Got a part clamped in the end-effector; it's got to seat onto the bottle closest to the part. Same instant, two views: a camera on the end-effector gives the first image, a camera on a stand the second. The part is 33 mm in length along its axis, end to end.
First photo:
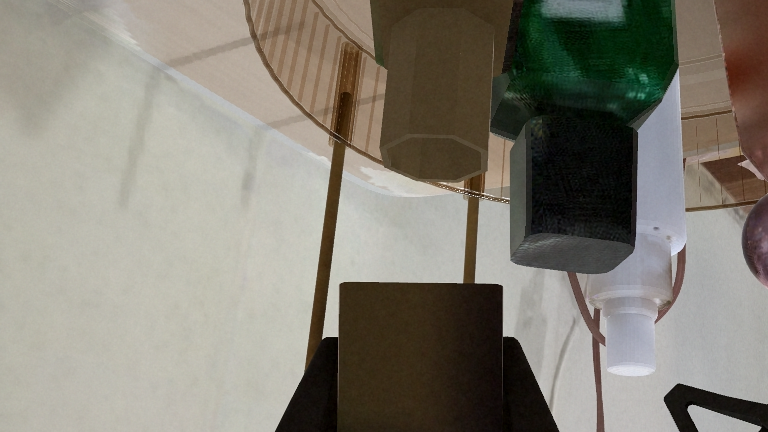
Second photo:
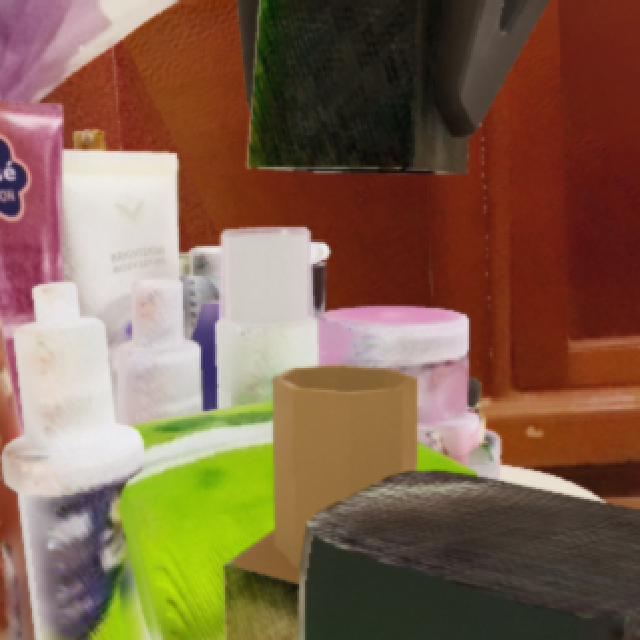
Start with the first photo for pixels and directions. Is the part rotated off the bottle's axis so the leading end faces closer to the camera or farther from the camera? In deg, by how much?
1° farther
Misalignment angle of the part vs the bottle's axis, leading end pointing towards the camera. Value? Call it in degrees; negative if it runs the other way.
-1
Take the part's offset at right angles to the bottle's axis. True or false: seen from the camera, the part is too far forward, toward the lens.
True
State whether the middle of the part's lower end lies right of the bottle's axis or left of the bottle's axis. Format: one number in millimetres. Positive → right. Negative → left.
0
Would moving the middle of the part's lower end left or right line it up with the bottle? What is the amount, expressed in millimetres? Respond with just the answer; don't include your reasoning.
0 mm
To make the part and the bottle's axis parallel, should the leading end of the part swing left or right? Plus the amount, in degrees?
4° right
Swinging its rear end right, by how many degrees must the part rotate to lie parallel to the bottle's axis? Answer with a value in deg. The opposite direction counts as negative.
-4
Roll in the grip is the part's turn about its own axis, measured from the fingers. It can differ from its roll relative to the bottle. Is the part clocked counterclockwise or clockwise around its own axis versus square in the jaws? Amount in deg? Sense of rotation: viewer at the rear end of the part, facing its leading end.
2° clockwise
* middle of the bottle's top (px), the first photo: (434, 159)
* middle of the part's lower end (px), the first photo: (420, 310)
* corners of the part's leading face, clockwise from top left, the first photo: (337, 281), (504, 283), (489, 334), (350, 332)
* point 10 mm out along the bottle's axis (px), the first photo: (430, 204)
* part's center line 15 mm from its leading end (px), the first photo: (419, 392)
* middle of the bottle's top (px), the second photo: (343, 378)
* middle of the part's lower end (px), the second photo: (359, 170)
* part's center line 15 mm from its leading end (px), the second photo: (366, 78)
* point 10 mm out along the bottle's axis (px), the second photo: (343, 319)
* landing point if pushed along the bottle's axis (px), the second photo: (359, 370)
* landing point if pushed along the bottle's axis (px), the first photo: (433, 143)
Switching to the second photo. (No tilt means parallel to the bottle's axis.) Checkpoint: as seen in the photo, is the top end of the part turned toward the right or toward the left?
right
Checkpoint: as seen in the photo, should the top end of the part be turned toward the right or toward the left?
left
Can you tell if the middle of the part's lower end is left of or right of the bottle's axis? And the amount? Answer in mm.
3 mm right
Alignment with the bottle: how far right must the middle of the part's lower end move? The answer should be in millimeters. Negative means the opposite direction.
-3
